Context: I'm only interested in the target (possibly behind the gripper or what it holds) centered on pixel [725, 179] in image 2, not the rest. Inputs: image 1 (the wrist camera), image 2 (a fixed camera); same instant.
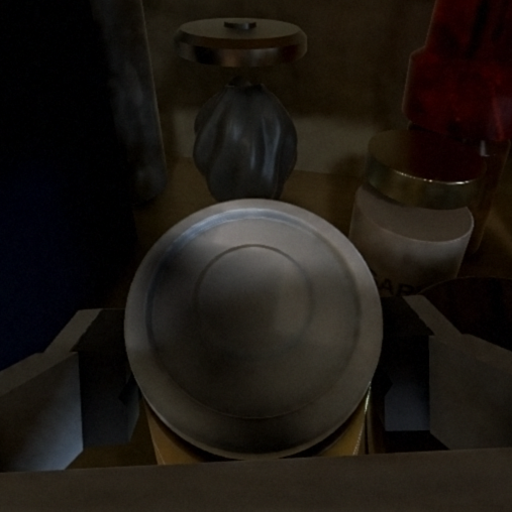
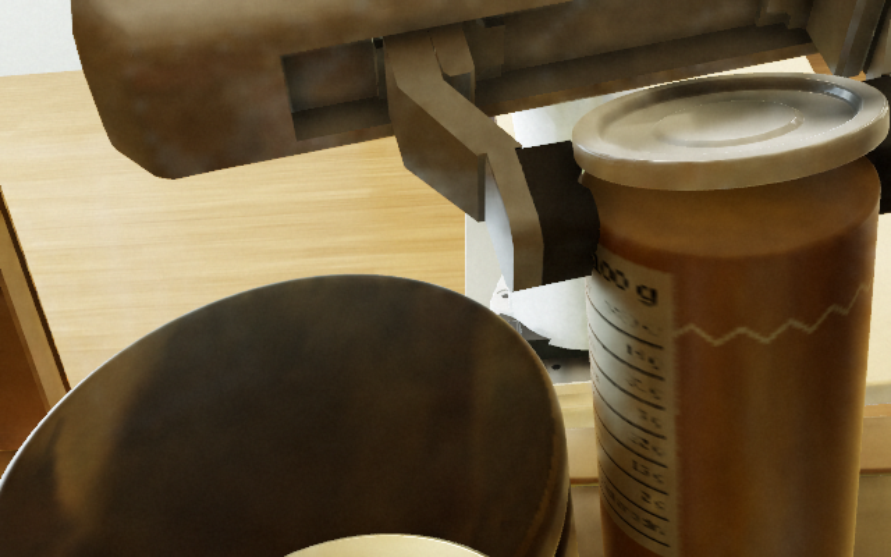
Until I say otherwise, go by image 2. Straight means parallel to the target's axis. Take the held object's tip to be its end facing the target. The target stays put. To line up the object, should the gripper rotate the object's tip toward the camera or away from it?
Rotate the tip 10° away from the camera.

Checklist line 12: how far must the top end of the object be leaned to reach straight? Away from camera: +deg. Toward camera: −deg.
-10°

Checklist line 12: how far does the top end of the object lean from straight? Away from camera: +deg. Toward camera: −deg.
10°

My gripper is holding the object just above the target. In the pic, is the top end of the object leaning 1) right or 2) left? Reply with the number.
2

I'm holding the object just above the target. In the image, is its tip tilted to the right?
Yes
